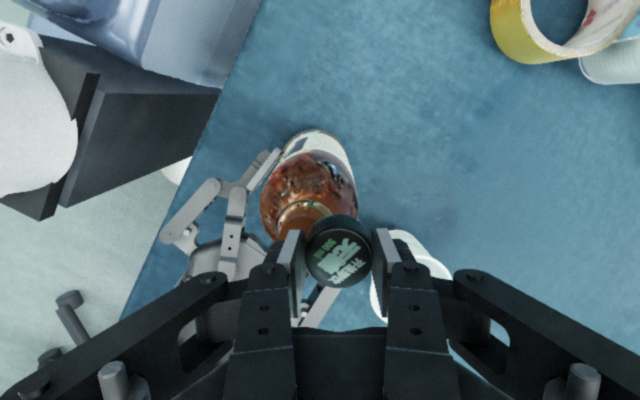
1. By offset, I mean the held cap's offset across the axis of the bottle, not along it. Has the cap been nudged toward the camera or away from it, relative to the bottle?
Toward it
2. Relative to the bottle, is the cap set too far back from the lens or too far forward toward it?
Too far forward toward the lens, 1.9 mm.
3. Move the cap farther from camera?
Yes
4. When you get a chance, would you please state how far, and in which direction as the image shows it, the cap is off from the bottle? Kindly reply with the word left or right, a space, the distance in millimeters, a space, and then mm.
right 16.8 mm
